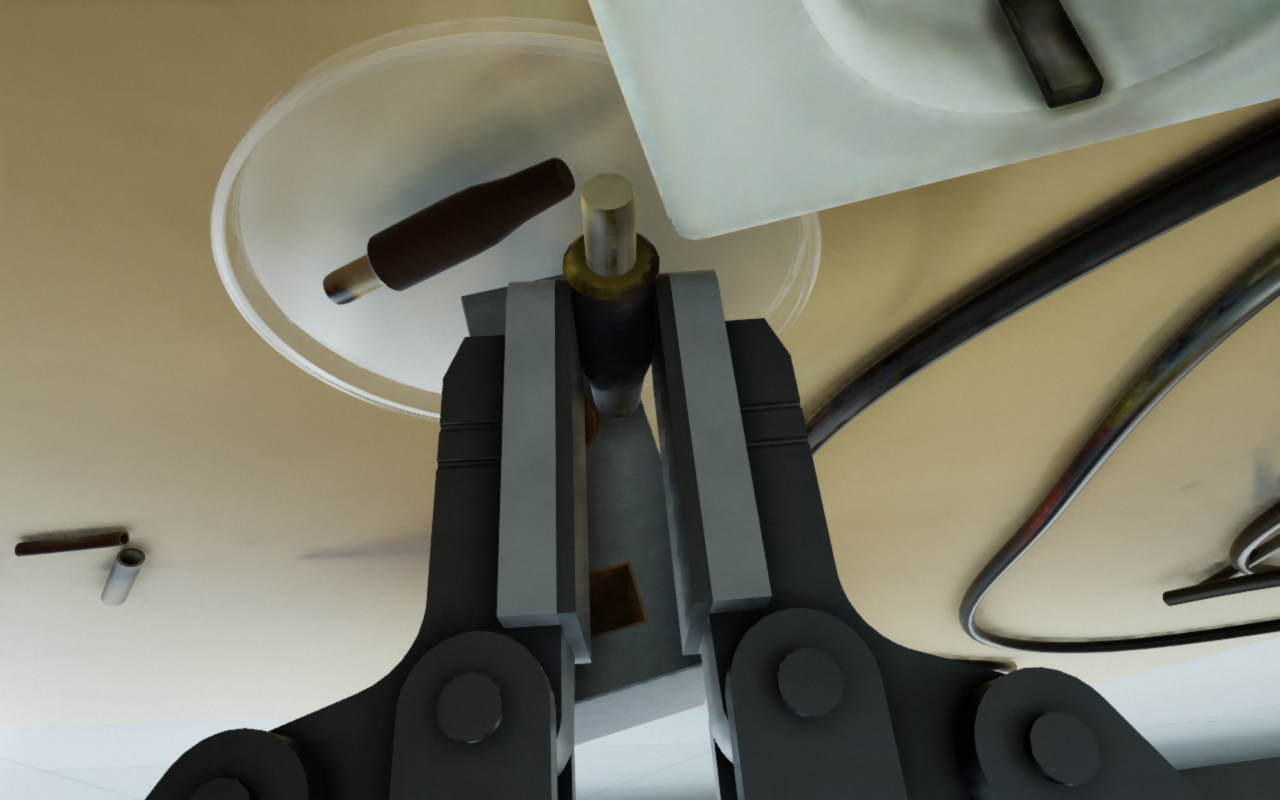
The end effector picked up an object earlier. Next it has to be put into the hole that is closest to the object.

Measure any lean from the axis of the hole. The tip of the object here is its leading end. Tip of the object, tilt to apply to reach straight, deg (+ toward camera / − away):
-2°
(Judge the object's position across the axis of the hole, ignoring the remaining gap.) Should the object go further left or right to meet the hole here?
left
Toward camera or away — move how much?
1.9 mm away from the camera.
